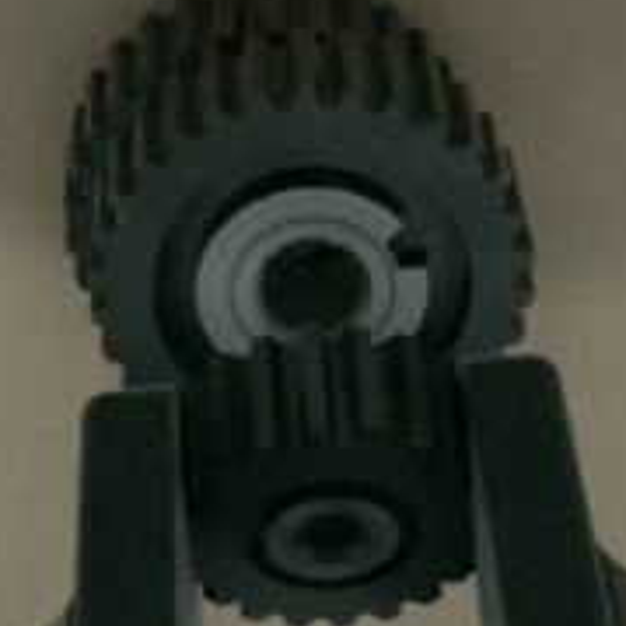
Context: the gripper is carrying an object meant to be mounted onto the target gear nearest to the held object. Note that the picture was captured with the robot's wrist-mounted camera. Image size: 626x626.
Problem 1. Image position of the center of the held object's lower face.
(322, 427)
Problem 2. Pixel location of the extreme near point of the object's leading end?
(313, 321)
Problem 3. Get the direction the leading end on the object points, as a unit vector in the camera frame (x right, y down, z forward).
[-0.02, -0.77, 0.64]
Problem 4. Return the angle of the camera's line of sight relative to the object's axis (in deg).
51 deg
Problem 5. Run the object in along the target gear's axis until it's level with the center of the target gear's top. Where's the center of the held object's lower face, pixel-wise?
(313, 330)
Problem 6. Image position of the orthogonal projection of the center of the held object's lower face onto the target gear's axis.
(319, 386)
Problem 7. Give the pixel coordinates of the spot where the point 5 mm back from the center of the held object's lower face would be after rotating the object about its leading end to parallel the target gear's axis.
(325, 466)
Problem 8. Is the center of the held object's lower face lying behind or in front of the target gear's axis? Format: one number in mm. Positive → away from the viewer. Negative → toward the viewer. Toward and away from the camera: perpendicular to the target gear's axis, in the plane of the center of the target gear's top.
+3
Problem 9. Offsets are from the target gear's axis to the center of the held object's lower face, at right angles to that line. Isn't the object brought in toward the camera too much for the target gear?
No
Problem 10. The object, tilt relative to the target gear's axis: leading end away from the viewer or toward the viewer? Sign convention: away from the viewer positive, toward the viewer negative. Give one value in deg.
-19
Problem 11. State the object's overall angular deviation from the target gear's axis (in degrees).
19 deg
